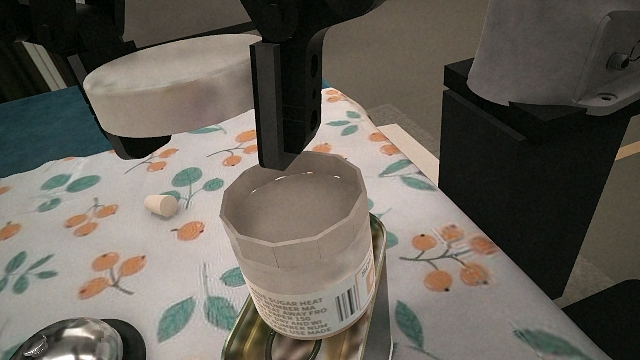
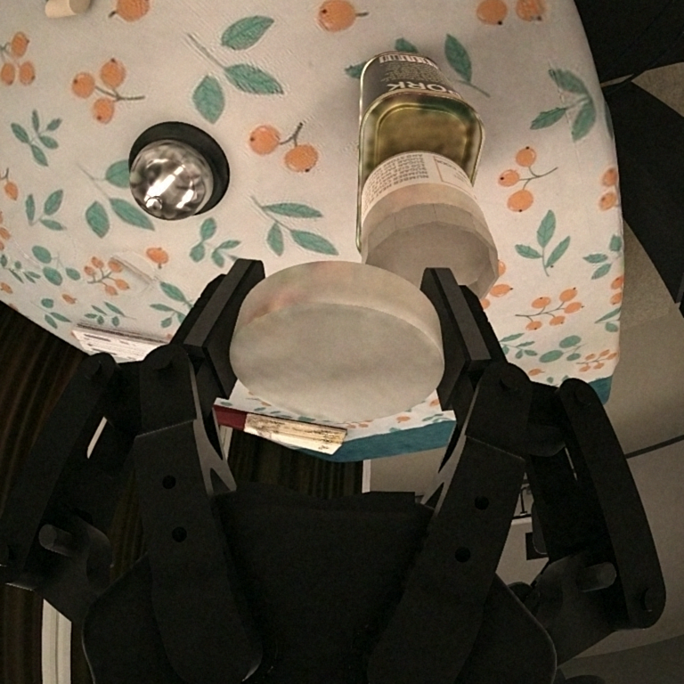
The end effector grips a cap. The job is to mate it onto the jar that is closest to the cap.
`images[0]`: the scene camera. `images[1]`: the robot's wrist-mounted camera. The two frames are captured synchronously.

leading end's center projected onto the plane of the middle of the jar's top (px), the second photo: [343, 259]
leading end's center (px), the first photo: [192, 97]

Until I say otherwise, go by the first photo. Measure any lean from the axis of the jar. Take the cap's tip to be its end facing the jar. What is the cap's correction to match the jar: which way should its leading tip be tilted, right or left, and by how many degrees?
Right, 1.7 degrees
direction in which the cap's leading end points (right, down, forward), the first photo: [0.13, 0.83, 0.54]
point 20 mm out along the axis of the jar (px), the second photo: [438, 324]

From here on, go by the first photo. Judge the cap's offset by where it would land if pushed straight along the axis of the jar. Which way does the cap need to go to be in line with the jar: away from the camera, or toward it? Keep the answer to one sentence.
It needs to go toward the camera.
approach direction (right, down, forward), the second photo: [0.05, -0.84, 0.55]
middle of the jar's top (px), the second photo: [431, 277]
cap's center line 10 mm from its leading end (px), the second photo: [336, 369]
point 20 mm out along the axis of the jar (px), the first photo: [279, 139]

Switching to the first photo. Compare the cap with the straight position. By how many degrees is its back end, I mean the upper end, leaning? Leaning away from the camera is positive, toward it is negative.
+3.4°

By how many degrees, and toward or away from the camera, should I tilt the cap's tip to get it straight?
3.4 degrees, away from the camera.
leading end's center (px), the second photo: [338, 338]
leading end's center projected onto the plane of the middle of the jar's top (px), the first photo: [221, 174]
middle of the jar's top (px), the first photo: [292, 191]
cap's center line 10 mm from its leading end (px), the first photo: [182, 66]
